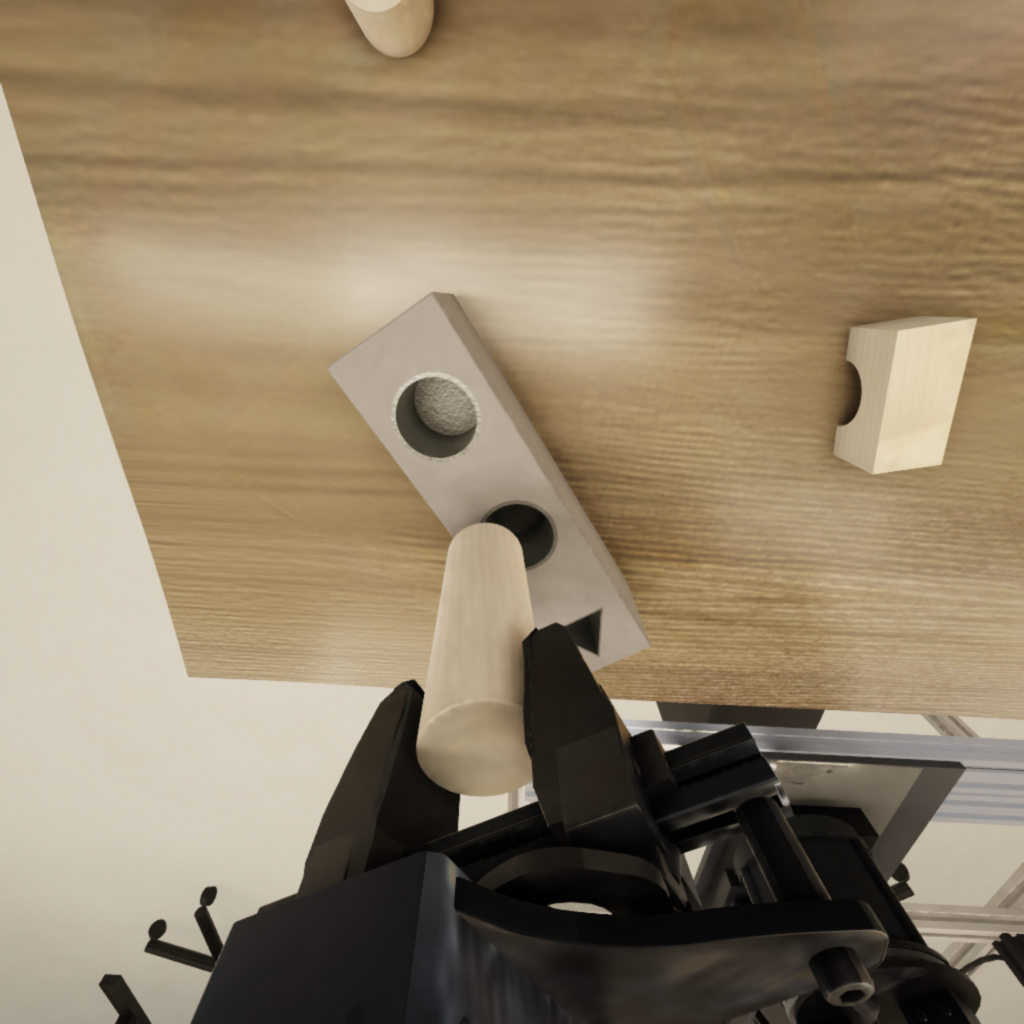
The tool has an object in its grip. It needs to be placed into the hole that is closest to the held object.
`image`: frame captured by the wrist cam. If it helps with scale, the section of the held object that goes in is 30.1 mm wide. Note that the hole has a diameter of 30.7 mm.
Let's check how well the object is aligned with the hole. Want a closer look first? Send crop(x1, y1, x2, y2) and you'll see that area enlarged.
crop(250, 450, 640, 840)
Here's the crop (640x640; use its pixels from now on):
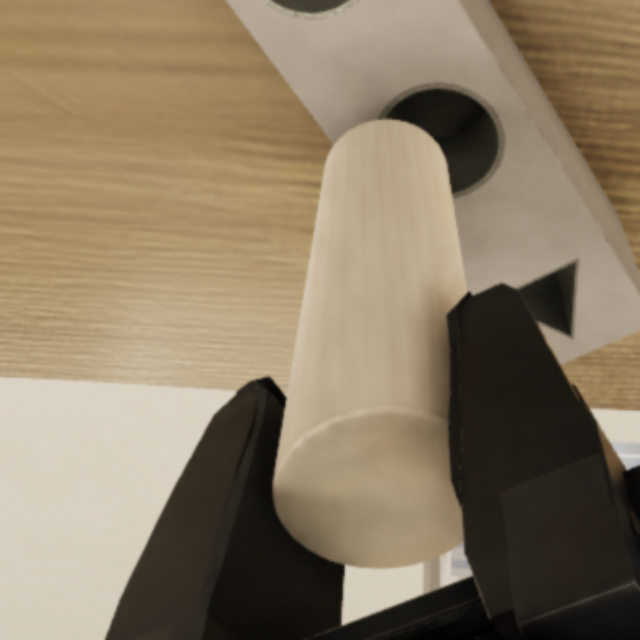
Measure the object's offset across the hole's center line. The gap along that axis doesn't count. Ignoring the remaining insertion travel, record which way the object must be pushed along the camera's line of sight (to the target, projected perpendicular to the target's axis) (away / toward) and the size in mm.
Toward, 2.6 mm
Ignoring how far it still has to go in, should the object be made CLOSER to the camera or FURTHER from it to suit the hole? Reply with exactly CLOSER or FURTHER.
CLOSER
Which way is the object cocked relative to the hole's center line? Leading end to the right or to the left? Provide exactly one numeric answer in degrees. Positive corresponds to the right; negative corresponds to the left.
-4
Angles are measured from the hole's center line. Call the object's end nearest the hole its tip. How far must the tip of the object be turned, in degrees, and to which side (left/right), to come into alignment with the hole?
4 degrees, right
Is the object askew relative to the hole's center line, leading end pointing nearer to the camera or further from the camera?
further
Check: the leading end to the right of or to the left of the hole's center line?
left
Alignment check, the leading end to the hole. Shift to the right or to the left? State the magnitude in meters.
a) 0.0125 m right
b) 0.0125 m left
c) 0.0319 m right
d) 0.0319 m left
a
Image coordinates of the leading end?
[386, 173]
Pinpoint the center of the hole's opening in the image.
[438, 143]
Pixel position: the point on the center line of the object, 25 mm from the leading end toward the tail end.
[386, 230]
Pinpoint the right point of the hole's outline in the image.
[498, 147]
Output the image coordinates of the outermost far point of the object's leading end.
[383, 226]
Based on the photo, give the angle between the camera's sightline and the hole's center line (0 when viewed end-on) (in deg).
28
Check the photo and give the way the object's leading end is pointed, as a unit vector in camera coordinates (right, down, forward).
[-0.06, -0.39, 0.92]
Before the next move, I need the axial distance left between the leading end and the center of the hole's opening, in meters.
0.0130
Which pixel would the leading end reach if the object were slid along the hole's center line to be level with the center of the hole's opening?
[389, 148]
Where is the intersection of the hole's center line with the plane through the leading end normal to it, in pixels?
[438, 168]
